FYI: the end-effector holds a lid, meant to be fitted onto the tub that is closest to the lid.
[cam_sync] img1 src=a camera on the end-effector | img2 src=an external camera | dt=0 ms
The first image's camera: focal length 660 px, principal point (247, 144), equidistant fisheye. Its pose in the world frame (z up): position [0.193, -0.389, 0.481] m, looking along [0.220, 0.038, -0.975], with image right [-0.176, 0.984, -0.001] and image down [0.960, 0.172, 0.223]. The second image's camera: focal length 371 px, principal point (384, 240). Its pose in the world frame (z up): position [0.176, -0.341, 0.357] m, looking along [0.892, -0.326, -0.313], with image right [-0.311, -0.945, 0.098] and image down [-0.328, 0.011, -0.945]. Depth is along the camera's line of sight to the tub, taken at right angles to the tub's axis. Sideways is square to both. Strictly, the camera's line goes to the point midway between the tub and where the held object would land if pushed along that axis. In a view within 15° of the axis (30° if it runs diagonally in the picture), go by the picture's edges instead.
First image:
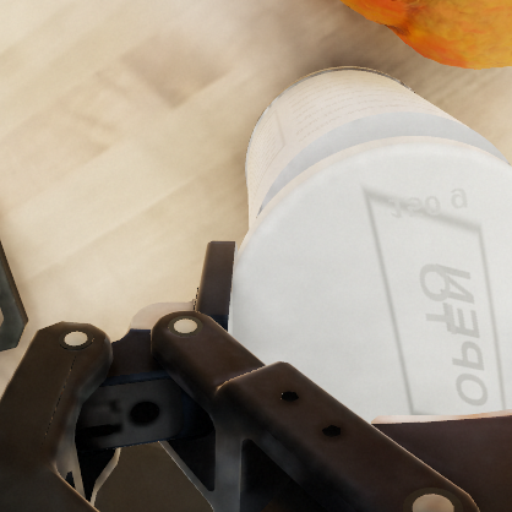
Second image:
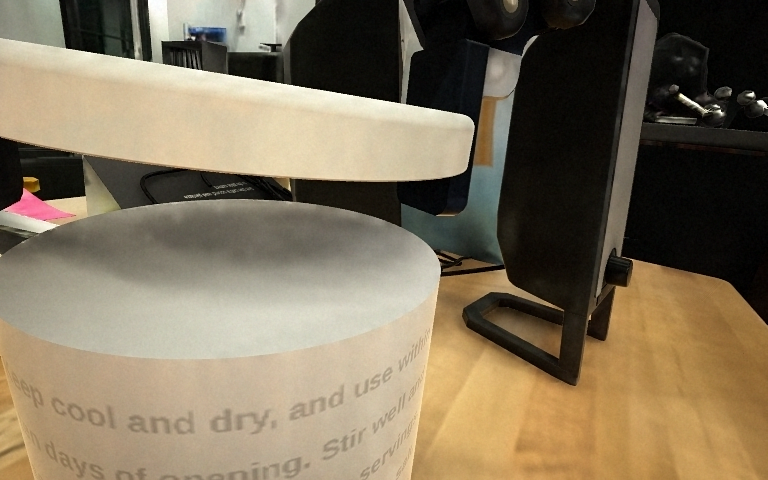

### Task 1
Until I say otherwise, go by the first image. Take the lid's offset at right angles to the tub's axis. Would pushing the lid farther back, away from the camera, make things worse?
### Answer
Yes

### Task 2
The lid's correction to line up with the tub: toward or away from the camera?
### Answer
Toward

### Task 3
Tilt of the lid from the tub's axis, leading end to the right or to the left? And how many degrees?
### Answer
0 deg

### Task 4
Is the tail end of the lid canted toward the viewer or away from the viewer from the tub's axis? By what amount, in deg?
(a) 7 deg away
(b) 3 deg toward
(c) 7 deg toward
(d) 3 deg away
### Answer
b

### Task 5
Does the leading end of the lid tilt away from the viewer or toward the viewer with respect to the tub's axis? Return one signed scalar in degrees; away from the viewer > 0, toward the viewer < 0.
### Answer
+3
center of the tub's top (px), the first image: (397, 256)
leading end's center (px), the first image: (404, 310)
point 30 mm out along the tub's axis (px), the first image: (426, 310)
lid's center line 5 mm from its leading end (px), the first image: (408, 319)
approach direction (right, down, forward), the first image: [0.00, -0.22, 0.97]
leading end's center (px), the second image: (260, 132)
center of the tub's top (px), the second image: (253, 242)
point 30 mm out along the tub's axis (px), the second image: (251, 76)
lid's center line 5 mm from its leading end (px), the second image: (261, 105)
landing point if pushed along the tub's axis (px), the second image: (260, 234)
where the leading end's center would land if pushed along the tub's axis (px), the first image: (387, 273)

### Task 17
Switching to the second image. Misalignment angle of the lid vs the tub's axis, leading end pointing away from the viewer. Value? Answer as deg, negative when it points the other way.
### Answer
+2

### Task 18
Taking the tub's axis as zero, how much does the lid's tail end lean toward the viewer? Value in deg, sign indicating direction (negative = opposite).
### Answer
+2

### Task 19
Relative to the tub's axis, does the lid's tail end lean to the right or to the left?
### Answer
right

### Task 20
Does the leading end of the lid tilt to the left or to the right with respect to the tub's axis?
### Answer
left
